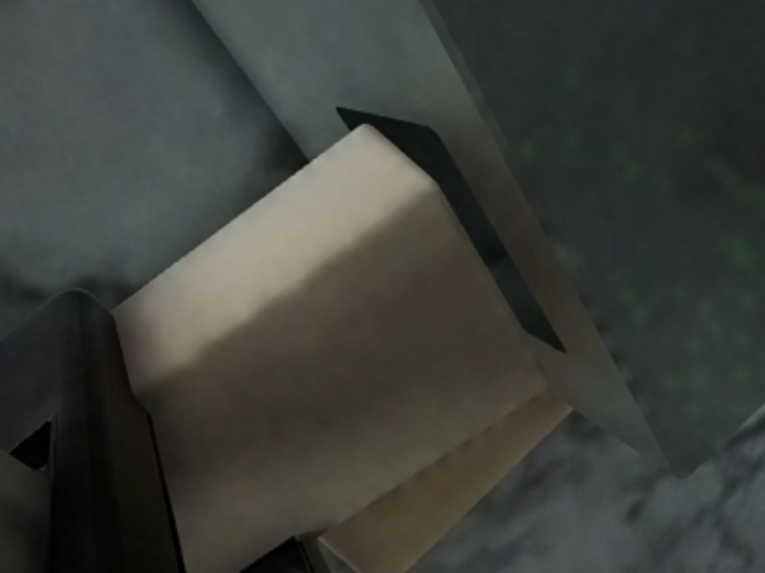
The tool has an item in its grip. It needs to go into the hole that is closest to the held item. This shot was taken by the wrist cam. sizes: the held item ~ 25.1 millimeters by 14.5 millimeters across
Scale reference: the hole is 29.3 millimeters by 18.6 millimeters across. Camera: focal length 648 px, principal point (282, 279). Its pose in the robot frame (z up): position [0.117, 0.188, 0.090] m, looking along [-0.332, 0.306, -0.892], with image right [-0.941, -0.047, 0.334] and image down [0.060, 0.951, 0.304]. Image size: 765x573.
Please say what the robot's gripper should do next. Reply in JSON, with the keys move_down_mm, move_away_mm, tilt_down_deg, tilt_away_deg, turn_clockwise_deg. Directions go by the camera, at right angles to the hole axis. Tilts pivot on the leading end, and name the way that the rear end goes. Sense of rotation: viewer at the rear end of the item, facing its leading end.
{"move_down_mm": -2.5, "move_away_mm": 8.5, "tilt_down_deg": 8, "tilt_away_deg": -9, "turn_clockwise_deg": -3}

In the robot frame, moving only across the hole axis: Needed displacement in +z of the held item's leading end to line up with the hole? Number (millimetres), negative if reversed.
-8

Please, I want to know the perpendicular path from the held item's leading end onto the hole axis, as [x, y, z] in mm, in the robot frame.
[-1.8, 2.1, -8.4]

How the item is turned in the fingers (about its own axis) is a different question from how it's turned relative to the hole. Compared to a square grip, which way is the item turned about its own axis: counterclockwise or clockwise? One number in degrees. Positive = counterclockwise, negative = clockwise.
-3

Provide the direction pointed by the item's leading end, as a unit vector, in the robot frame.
[-0.75, -0.63, 0.21]

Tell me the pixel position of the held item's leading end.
(463, 252)

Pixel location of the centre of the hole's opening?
(449, 229)

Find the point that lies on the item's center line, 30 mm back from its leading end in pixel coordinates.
(192, 441)

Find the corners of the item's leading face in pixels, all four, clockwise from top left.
(365, 116), (436, 178), (558, 386), (479, 300)

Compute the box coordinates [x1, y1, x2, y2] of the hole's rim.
[332, 105, 570, 357]

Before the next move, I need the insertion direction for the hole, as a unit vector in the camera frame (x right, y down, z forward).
[0.74, -0.67, 0.05]

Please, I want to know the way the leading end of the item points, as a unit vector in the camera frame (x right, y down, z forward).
[0.80, -0.58, -0.13]

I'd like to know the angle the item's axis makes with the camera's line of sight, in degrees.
84°

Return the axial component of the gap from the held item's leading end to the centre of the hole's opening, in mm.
3 mm

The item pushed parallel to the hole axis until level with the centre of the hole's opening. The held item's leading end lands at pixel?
(488, 229)

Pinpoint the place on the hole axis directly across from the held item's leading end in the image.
(427, 249)
